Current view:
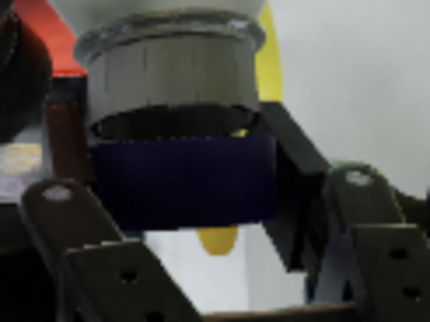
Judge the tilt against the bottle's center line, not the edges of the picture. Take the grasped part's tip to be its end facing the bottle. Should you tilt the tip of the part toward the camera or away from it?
away
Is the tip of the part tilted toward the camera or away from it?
toward
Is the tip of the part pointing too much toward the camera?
Yes
